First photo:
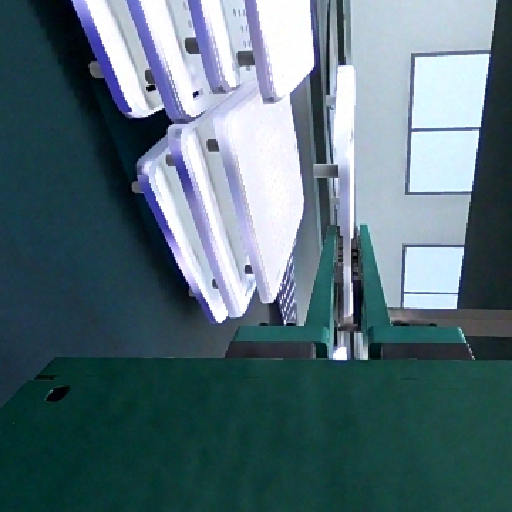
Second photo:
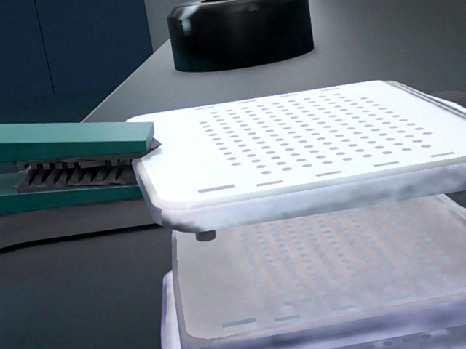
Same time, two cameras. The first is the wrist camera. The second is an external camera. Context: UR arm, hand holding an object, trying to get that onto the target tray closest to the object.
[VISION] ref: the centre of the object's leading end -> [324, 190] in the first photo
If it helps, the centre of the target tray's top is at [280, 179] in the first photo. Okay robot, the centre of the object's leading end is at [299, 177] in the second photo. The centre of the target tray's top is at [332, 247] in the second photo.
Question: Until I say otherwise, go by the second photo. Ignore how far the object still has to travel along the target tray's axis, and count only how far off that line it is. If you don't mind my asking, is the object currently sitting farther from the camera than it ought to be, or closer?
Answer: closer
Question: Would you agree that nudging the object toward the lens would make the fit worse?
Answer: Yes
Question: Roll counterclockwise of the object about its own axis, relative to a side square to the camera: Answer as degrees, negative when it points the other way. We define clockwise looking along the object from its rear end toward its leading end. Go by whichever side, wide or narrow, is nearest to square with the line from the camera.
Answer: 14.7
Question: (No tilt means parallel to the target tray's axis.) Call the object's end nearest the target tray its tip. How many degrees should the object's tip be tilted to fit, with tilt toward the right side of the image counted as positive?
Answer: 2.9°
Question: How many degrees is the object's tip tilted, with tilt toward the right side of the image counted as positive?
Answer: -2.9°
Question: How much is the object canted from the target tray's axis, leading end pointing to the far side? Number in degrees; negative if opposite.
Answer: 2.0
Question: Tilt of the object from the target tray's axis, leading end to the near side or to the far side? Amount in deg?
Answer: far side, 2.0°
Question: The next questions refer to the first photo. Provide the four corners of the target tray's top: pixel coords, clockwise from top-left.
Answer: [225, 117], [287, 66], [305, 208], [272, 311]
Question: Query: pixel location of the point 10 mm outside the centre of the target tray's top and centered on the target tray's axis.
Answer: [295, 179]
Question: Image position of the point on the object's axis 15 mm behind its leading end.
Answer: [348, 190]
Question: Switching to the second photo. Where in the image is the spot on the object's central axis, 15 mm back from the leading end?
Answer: [296, 137]
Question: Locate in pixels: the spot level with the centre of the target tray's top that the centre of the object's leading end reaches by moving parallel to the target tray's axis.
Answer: [309, 254]
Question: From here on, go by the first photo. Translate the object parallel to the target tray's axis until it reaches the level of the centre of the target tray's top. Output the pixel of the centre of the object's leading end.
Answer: [278, 190]
